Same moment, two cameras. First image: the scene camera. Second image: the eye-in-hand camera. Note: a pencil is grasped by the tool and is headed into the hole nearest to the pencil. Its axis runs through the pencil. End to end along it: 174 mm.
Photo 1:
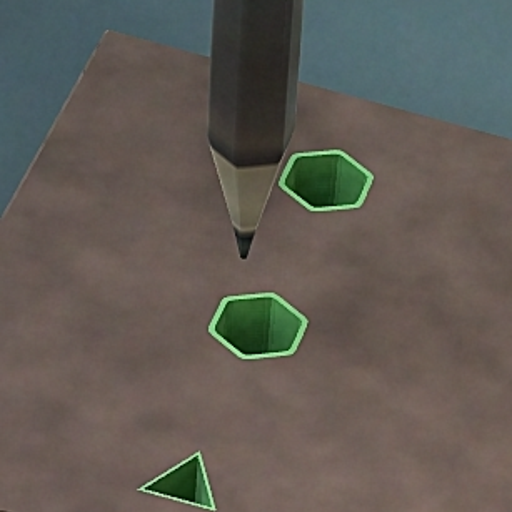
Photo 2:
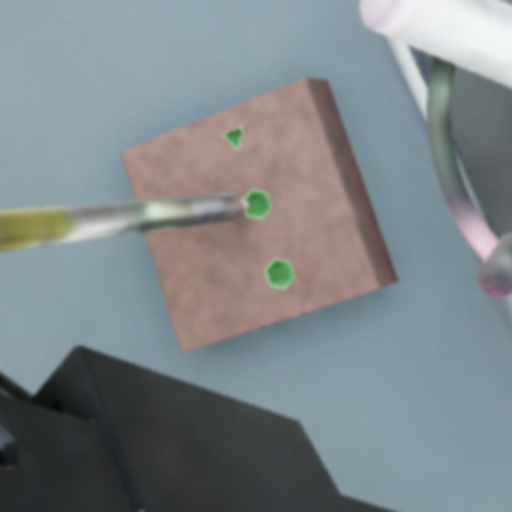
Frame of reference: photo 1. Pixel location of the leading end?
(243, 256)
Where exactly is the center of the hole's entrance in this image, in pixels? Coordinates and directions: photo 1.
(258, 325)
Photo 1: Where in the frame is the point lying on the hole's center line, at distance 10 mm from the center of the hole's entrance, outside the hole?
(264, 245)
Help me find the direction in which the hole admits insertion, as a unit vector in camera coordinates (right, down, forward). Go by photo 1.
[-0.17, 0.66, 0.73]
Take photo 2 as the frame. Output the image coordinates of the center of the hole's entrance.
(256, 204)
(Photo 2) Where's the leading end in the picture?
(251, 204)
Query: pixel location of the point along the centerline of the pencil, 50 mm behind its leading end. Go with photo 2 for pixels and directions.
(169, 213)
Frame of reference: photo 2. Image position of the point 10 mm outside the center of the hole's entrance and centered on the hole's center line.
(242, 206)
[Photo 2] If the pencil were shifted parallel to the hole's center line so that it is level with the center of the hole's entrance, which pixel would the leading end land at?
(262, 202)
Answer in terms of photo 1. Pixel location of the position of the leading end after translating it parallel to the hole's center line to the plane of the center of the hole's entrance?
(239, 319)
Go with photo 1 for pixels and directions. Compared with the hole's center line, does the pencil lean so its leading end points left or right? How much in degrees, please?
0°
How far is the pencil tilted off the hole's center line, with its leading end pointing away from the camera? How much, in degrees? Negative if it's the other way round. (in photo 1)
0
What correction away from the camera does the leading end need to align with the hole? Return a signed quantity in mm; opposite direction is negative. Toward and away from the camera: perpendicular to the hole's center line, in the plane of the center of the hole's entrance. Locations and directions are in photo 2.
1.8
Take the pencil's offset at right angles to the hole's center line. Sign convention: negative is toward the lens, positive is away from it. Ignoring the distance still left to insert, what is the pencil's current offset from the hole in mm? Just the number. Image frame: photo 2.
-1.8
